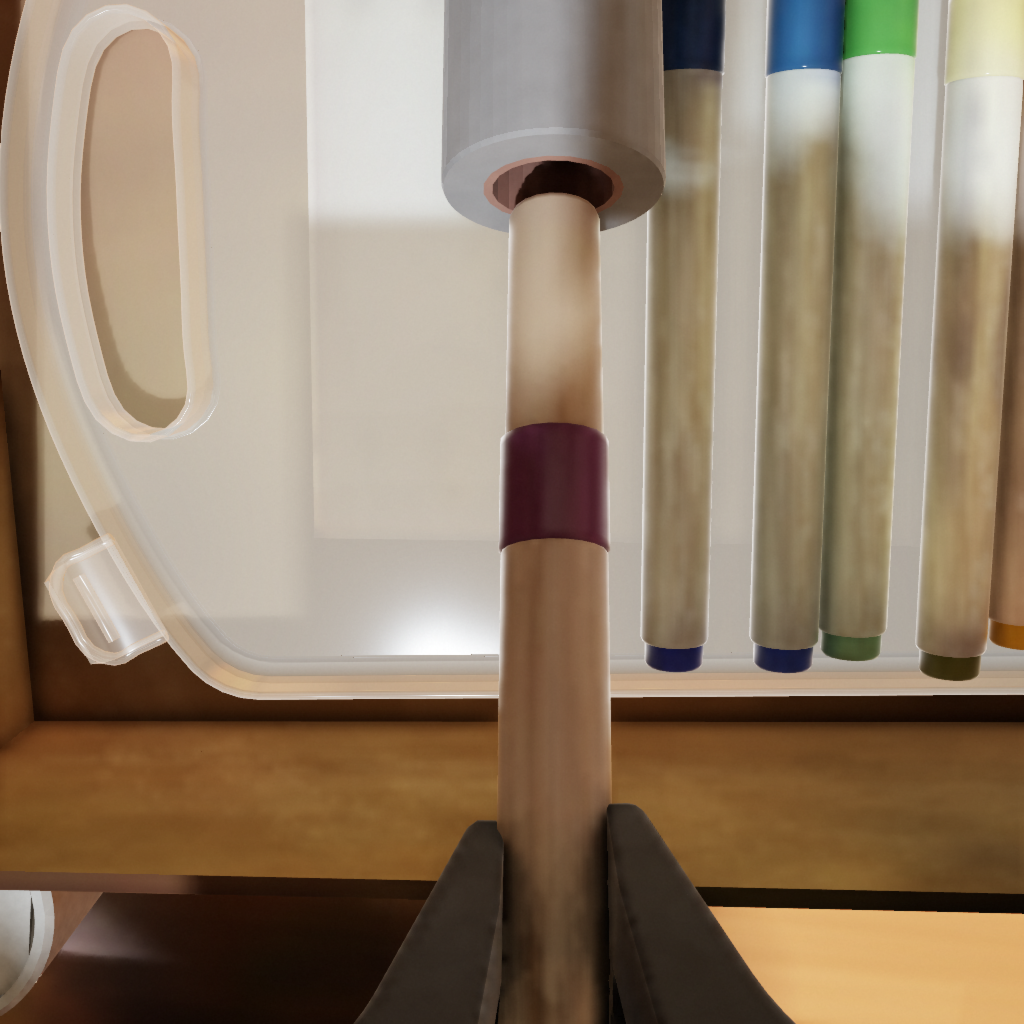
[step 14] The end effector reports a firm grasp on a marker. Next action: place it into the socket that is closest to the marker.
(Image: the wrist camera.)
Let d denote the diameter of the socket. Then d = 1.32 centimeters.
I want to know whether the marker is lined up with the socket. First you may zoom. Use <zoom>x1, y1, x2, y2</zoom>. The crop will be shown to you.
<zoom>330, 110, 820, 600</zoom>
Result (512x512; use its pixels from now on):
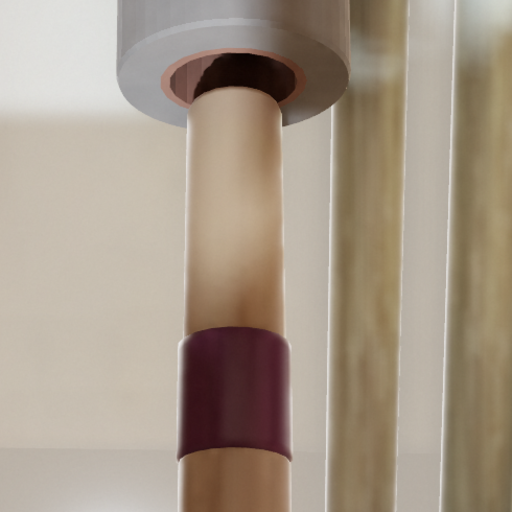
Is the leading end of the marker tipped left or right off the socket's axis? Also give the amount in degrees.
0 degrees
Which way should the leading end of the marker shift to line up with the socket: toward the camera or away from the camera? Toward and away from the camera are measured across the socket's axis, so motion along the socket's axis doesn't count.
away
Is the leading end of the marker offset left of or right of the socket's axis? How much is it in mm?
0 mm
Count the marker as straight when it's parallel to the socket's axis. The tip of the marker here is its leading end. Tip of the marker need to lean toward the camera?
Yes
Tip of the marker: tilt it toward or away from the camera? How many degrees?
Toward, 6°
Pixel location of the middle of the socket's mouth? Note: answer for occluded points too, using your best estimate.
[233, 83]
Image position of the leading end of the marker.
[234, 108]
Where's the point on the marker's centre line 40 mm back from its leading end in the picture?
[234, 483]
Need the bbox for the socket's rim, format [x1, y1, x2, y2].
[169, 52, 297, 111]
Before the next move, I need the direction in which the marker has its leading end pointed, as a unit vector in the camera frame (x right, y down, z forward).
[0.01, -0.95, 0.30]
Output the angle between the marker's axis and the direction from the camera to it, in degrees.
58 degrees
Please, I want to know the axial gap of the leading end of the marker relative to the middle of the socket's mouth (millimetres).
3 mm
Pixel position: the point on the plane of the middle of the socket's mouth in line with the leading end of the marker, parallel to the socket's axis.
[234, 80]
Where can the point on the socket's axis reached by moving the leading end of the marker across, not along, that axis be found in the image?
[233, 111]
